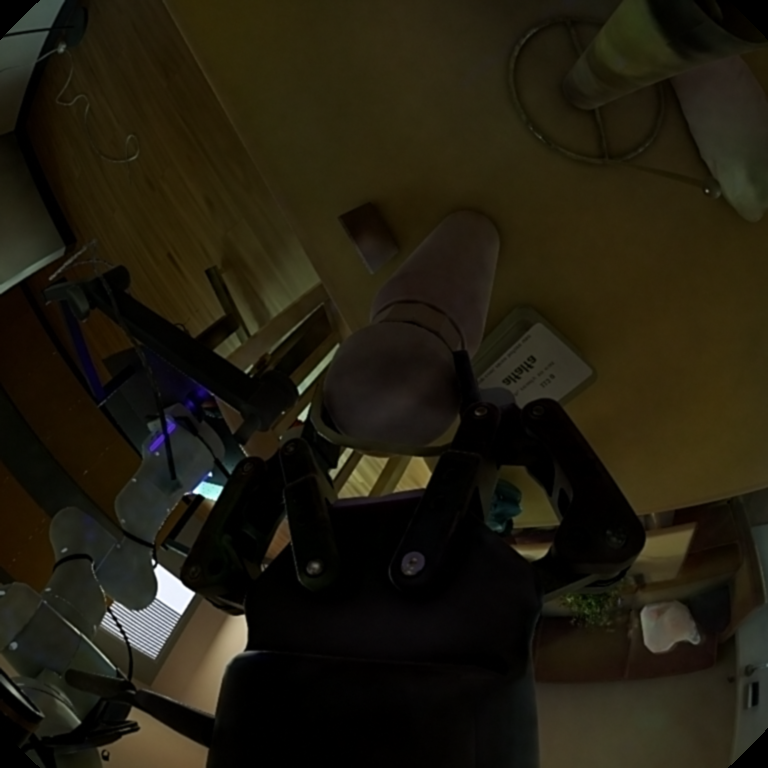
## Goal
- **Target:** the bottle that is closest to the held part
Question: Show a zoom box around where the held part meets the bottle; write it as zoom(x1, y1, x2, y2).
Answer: zoom(270, 260, 540, 530)
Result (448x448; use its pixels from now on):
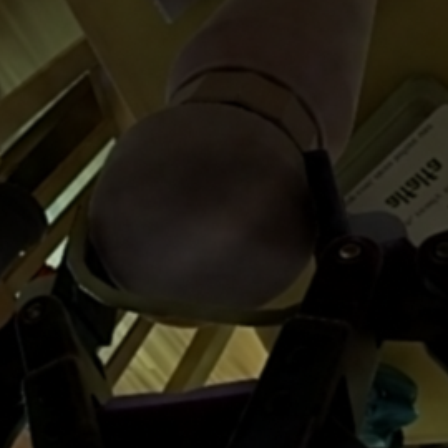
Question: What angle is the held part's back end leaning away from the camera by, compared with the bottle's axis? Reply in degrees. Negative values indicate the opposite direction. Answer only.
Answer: -10
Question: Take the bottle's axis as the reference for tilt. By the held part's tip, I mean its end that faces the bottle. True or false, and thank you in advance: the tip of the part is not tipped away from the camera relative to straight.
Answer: False
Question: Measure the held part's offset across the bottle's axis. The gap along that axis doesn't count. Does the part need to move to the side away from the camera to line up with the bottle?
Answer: Yes
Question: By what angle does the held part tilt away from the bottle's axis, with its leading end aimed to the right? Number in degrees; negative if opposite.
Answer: -13
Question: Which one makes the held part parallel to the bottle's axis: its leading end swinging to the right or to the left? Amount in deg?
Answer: Right, 13°
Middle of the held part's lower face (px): (205, 199)
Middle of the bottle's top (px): (225, 171)
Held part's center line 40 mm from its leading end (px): (198, 300)
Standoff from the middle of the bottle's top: 20.4 mm
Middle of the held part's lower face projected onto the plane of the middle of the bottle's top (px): (225, 159)
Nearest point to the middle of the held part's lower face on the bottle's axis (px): (205, 212)
